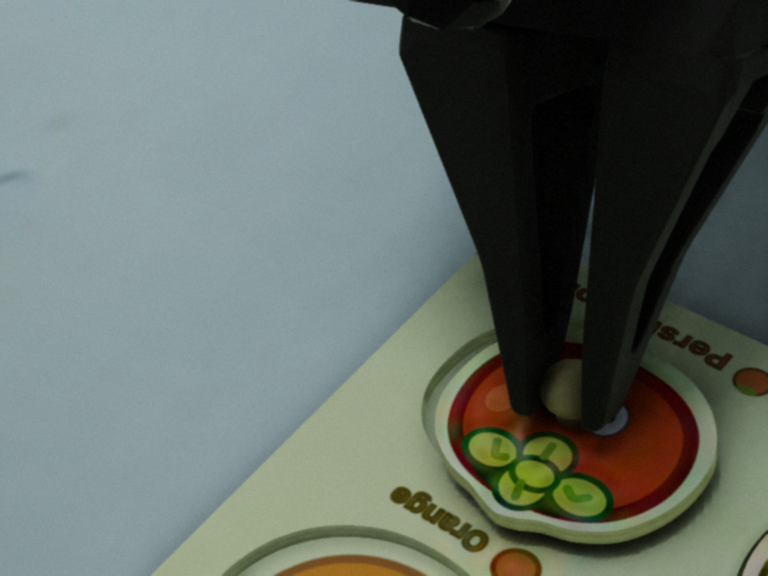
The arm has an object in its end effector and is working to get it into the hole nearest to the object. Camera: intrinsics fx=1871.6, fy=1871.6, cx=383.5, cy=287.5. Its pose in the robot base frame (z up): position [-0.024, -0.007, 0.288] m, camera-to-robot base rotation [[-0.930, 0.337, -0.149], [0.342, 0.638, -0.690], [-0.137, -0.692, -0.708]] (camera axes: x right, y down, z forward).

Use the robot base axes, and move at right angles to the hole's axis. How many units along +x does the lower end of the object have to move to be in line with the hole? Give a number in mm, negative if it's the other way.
-2
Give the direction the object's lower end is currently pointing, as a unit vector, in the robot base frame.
[0.00, -0.01, -1.00]
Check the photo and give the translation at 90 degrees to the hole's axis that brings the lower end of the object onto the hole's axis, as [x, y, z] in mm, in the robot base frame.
[-1.6, -11.8, 0.0]
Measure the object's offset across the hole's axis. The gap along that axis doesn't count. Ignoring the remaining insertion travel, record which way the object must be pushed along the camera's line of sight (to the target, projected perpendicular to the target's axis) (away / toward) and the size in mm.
Away, 12 mm
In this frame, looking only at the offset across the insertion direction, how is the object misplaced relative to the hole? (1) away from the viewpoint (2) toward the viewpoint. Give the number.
2
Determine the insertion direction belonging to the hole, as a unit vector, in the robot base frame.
[0.00, 0.00, -1.00]
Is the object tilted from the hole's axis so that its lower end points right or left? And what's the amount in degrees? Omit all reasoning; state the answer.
0°
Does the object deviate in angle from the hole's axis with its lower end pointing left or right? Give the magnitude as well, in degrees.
0°
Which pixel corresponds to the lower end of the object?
(574, 439)
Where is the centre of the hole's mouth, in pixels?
(559, 412)
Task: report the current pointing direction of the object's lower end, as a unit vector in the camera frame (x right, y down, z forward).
[0.13, 0.69, 0.72]
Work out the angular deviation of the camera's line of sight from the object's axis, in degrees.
39°
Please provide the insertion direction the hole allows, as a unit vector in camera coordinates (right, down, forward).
[0.14, 0.69, 0.71]
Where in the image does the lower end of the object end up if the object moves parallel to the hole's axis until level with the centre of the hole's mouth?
(576, 457)
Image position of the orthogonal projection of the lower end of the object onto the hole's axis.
(557, 393)
